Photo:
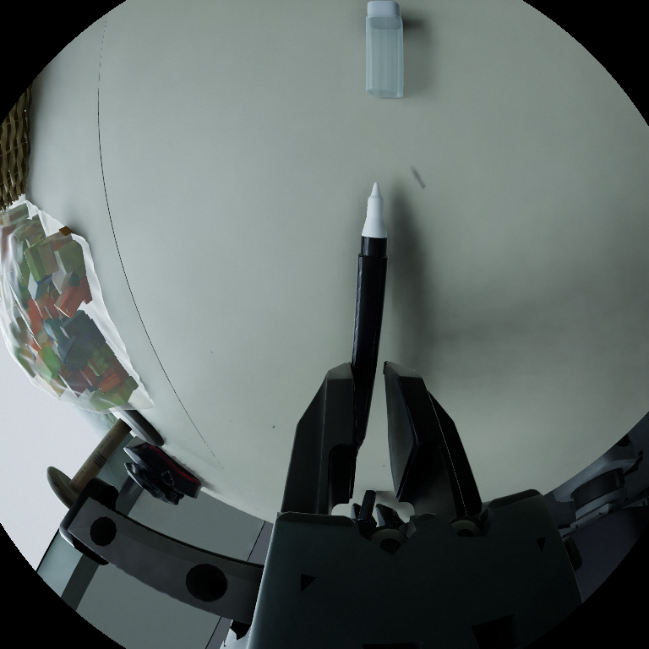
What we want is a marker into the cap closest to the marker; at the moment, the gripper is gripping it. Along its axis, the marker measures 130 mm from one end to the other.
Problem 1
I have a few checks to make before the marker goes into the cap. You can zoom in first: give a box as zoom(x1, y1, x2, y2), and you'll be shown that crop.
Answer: zoom(250, 30, 480, 260)
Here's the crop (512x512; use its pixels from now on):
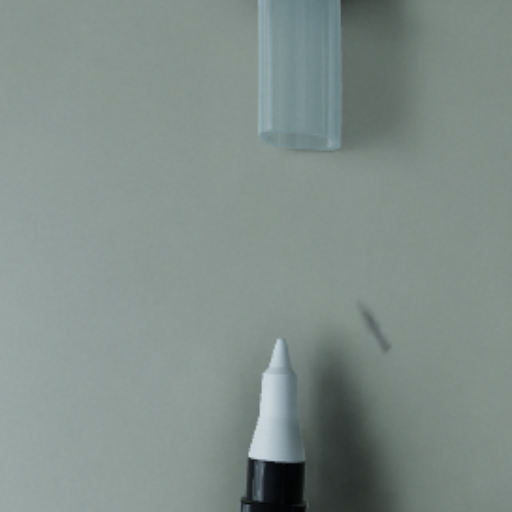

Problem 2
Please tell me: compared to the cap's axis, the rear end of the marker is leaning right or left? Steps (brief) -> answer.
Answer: Leading end at (281, 337)
20 mm back along its center line: (276, 476)
If it were straight, that would be at (272, 469)
The difference has a component of 4.3 px right
At about 6.85 px/mm, that's 4.3 / 6.85 = 0.6 mm
Its rear end leans asin(0.6 / 20) = 2° that way, so its leading end points left
Answer: Right

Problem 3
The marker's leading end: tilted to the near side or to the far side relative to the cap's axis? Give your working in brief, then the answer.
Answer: If it were straight, the marker would be seen about 96° from end-on
It's seen about 85° from end-on
Its rear end leans 96 - 85 = 11° to the near side, so its leading end points to the far side
Answer: Far side

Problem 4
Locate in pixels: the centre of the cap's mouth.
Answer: (300, 140)

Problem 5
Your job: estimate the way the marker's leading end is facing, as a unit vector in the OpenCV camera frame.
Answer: [0.01, -0.90, -0.44]

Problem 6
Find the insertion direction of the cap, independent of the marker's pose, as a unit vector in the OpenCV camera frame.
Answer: [0.00, -0.80, -0.61]

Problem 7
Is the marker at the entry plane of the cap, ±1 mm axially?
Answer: No

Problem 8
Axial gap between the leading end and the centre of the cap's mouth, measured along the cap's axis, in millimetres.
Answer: 28.7 mm

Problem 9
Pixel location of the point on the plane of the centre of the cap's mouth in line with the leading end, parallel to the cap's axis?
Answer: (288, 139)
